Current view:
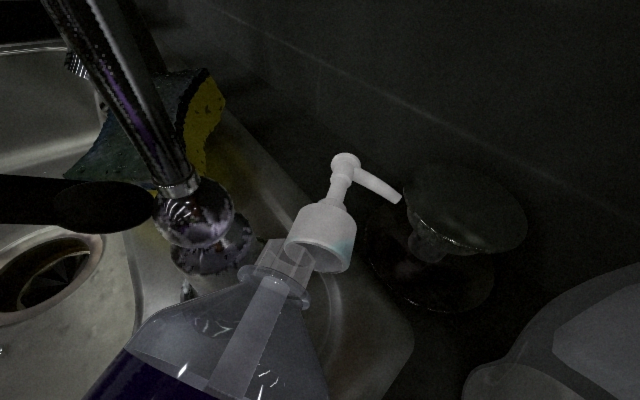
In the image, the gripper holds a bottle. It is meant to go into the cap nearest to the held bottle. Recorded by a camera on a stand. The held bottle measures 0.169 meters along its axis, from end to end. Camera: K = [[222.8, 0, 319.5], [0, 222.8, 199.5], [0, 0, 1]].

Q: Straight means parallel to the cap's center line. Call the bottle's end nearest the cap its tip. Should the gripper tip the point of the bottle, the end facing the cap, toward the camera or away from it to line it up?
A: Toward the camera

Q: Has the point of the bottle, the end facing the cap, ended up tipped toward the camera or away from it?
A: Away from it

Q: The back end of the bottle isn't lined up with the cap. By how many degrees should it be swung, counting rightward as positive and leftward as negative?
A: +3°

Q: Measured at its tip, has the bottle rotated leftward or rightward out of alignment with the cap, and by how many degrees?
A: Rightward, 3°
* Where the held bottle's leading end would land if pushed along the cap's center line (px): (292,249)
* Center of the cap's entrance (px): (314,258)
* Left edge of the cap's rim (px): (287,247)
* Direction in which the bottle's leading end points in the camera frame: [0.31, -0.68, 0.67]

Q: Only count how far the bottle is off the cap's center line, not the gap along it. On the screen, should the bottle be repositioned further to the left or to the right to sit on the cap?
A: It should be repositioned further to the right.

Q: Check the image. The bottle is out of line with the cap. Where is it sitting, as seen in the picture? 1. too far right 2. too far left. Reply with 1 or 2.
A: 2
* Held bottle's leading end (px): (290,254)
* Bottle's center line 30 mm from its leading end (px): (243,353)
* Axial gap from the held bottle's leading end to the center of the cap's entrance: 0.002 m
